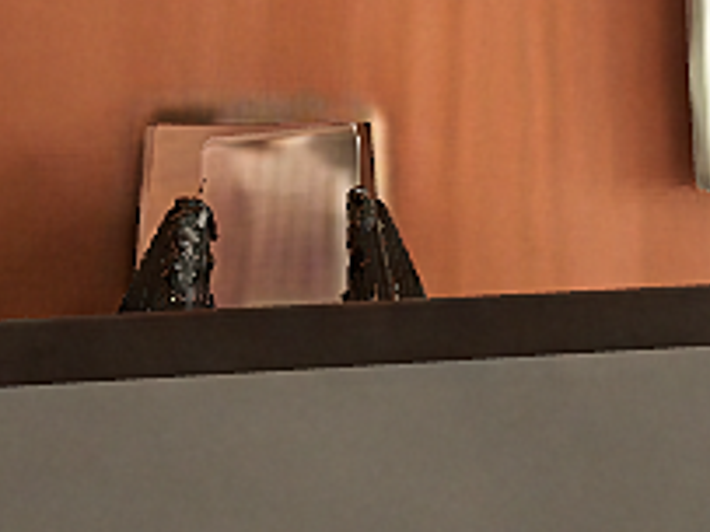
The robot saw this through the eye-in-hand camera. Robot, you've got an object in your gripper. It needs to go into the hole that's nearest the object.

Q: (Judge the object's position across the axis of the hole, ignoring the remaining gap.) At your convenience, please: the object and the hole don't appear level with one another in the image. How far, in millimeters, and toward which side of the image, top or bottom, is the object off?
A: Toward the bottom, 1.9 mm
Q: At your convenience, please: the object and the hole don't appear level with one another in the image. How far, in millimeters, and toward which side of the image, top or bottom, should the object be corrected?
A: Toward the top, 1.9 mm
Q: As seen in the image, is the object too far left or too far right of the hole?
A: Too far right
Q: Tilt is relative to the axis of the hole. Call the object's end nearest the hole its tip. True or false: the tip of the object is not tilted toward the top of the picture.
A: False
